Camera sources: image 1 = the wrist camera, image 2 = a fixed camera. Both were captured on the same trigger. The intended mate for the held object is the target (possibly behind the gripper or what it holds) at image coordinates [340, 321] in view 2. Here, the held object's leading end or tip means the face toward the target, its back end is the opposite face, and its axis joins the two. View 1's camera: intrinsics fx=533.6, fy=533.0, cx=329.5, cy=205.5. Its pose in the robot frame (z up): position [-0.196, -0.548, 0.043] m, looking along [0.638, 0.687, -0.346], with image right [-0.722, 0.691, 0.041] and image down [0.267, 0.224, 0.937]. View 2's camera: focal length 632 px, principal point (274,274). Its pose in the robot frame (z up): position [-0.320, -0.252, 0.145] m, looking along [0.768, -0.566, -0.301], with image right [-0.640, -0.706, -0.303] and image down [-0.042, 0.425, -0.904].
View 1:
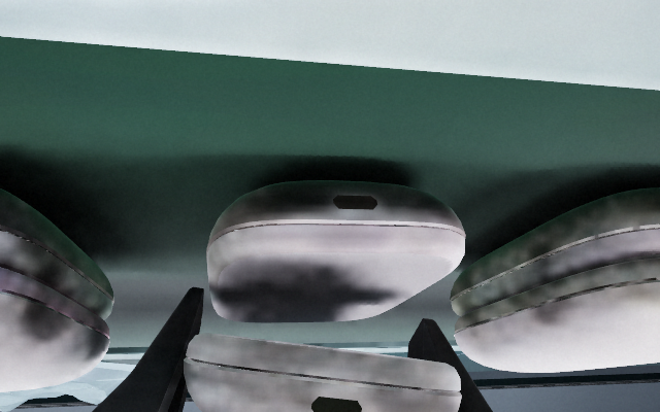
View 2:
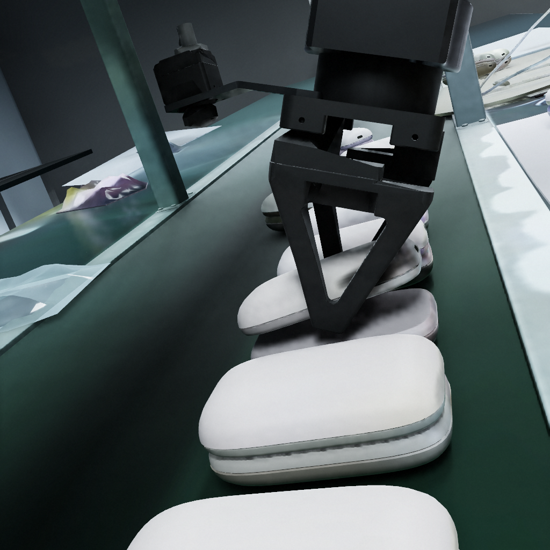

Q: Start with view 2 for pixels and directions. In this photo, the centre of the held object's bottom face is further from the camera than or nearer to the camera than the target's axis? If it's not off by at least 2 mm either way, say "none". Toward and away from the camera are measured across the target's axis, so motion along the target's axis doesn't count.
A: further
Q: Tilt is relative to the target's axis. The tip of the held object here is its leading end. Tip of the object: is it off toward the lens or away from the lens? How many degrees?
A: Toward the lens, 9°
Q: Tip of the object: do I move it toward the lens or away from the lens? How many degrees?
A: Away from the lens, 9°
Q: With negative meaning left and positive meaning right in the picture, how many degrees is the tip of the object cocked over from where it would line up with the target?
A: 5°
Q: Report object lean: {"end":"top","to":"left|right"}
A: {"end":"top","to":"left"}
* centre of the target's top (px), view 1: (317,297)
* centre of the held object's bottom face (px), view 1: (308,345)
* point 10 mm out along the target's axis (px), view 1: (319,336)
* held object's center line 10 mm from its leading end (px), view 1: (303,385)
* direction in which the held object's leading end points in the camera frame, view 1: [0.12, -0.96, 0.25]
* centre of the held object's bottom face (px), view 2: (333,298)
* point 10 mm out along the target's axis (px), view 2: (335,303)
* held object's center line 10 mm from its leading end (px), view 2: (326,279)
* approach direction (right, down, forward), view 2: [0.30, 0.90, 0.30]
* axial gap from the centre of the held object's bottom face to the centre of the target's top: 12.3 mm
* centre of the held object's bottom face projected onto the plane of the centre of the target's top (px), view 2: (340,319)
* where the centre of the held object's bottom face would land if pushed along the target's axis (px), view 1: (307,298)
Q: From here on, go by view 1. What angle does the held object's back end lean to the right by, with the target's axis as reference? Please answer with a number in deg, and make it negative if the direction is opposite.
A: -9
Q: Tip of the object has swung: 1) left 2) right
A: 2
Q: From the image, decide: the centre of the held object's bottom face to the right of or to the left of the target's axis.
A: left
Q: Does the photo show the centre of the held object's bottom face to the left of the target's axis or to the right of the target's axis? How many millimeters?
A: 2.7 mm left
